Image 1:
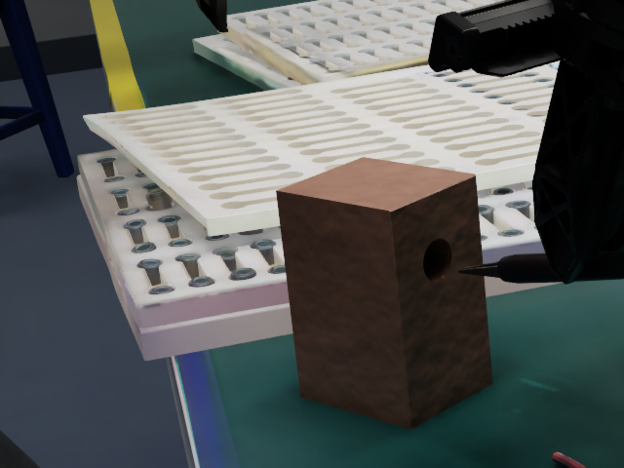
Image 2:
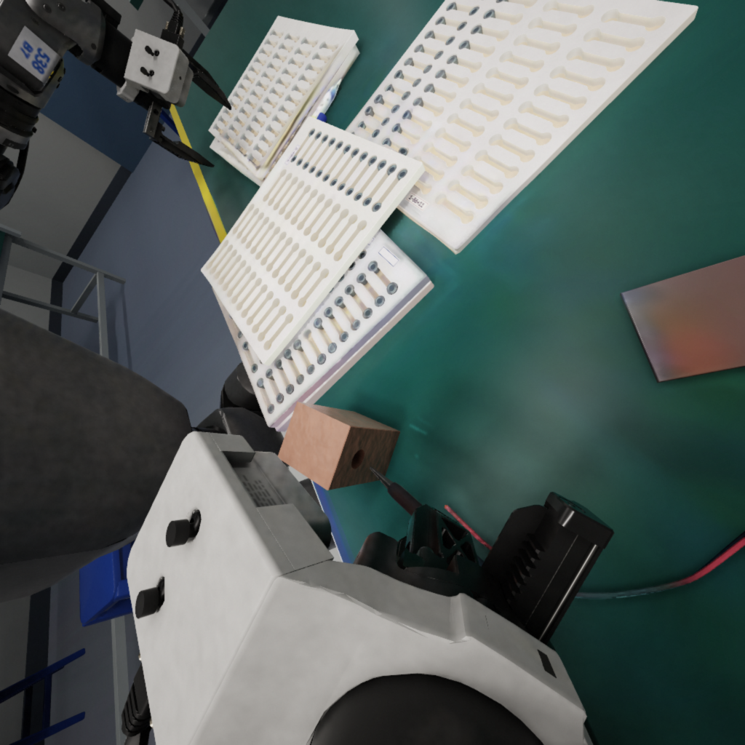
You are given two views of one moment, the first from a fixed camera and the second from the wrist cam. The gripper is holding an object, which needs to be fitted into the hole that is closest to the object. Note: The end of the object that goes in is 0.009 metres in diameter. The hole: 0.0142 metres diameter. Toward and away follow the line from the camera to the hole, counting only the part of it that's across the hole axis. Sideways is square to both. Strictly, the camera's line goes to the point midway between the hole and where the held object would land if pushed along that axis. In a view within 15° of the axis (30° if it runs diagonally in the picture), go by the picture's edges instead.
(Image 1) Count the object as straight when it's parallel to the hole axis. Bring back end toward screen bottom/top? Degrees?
Toward screen bottom, 9°

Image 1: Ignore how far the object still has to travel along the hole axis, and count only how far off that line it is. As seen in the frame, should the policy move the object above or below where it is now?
Above

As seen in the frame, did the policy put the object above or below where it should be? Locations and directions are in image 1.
Below

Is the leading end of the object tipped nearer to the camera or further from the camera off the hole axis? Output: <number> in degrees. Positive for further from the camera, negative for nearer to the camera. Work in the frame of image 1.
+13

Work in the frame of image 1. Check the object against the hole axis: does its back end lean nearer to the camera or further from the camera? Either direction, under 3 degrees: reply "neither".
Nearer
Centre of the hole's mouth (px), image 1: (437, 260)
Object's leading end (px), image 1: (459, 270)
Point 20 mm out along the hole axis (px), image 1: (485, 269)
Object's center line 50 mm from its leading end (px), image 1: (567, 267)
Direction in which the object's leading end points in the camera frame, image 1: [-0.56, 0.04, 0.83]
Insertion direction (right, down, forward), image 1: [-0.71, -0.14, 0.69]
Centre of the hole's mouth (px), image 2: (358, 459)
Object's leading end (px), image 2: (370, 467)
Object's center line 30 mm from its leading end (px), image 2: (399, 494)
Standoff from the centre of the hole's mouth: 10 mm
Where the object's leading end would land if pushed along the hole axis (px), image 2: (358, 460)
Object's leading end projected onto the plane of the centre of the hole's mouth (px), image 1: (435, 265)

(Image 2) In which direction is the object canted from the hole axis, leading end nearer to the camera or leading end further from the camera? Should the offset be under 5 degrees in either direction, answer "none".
Further

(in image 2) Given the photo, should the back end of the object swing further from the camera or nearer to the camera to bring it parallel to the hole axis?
Further
